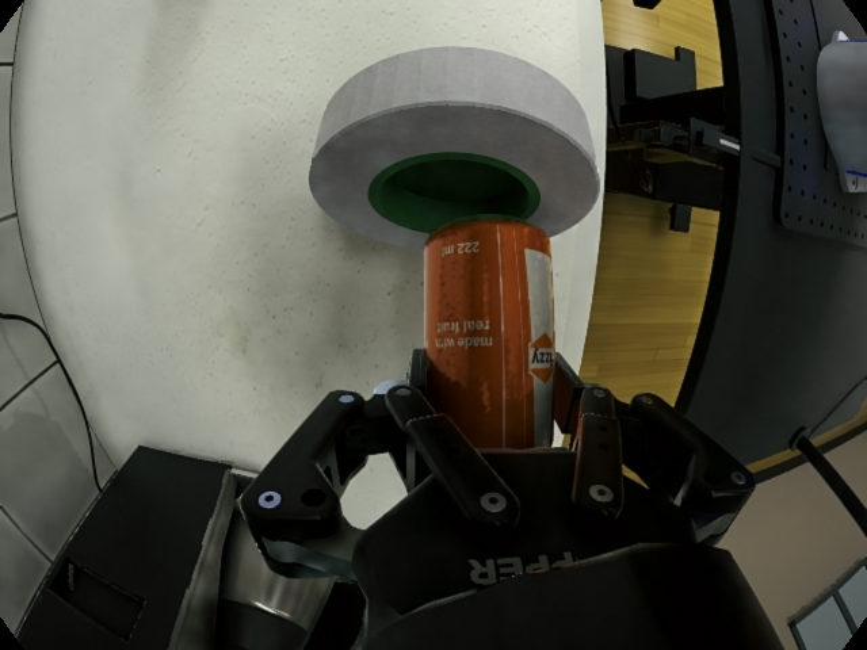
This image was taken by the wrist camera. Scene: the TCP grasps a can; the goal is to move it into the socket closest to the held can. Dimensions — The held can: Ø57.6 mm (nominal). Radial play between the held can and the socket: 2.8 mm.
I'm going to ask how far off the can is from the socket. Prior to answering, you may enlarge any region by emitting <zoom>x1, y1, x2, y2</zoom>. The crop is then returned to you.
<zoom>240, 70, 680, 510</zoom>
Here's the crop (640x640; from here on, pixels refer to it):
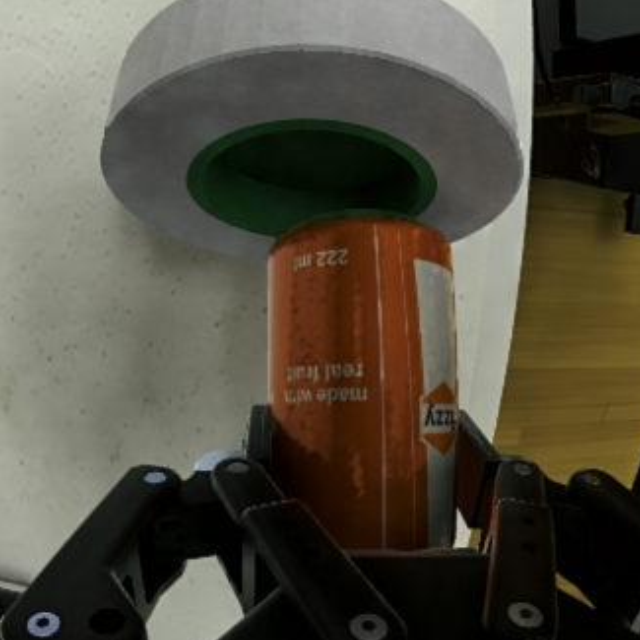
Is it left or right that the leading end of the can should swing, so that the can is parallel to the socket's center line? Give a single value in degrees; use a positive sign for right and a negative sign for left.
+2
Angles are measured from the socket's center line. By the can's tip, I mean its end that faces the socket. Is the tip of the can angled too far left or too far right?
Too far left
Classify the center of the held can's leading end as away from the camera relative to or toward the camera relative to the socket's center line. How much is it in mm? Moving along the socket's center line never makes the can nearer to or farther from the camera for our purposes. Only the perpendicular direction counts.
Away, 19.8 mm
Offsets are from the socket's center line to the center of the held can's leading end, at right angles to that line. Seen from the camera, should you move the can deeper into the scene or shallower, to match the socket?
Shallower
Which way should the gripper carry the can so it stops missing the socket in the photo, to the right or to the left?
It should carry it to the left.
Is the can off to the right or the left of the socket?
It's off to the right.
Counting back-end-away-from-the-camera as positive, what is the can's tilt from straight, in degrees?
4 degrees
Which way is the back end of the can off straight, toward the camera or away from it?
Away from the camera, by 4°.
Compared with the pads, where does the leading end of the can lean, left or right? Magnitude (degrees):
Left, 2 degrees
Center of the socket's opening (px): [311, 192]
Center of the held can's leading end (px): [359, 235]
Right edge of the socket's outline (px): [420, 194]
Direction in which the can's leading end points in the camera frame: [0.01, -1.00, 0.09]
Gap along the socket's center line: 5.0 mm
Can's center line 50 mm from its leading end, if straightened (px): [358, 392]
